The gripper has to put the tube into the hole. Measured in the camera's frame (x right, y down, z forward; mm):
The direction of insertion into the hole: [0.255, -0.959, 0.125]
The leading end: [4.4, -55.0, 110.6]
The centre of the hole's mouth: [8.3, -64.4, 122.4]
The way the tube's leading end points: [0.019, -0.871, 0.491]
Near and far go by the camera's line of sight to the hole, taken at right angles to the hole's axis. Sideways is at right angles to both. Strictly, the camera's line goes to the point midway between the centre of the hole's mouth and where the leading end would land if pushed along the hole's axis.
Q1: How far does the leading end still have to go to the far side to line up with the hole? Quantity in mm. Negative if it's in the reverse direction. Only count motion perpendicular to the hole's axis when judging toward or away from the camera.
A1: 10.3
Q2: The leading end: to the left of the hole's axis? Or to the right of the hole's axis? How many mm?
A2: Left, 2.2 mm
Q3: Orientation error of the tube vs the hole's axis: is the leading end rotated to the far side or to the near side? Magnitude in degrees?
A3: Far side, 24°
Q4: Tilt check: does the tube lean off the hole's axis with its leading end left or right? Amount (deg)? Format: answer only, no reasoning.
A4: Left, 10°
